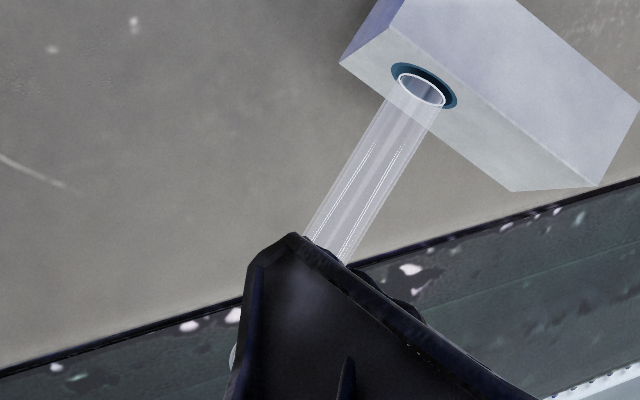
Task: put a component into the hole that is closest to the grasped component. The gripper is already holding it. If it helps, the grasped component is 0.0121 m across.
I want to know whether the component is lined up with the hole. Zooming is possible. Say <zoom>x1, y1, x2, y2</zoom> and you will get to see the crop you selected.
<zoom>300, 40, 560, 300</zoom>
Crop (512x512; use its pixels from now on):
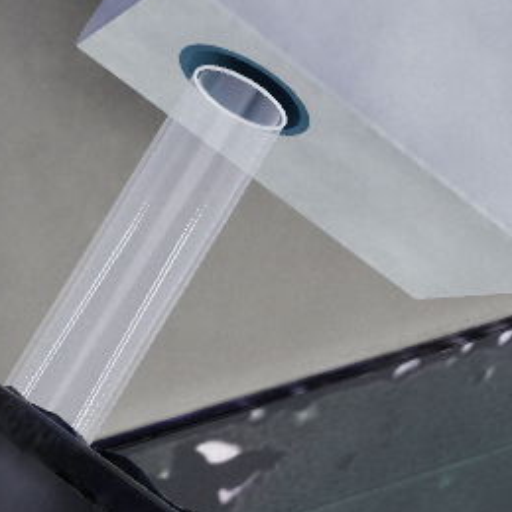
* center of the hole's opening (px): x=243, y=91
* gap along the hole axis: 3 mm
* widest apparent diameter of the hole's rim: 128 px
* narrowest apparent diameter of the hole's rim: 50 px
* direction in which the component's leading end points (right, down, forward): [0.52, -0.84, 0.16]
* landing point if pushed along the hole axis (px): x=252, y=77
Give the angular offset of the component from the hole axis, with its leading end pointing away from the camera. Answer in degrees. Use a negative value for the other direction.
-1
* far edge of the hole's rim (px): x=230, y=111
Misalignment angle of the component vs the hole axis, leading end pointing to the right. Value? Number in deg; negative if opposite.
0
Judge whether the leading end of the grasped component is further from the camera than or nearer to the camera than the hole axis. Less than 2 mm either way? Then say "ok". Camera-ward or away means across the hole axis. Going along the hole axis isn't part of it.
nearer
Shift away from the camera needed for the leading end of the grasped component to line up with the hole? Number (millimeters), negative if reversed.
5
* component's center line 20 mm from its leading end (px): x=152, y=240
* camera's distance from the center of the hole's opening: 16.3 cm
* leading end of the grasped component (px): x=240, y=97
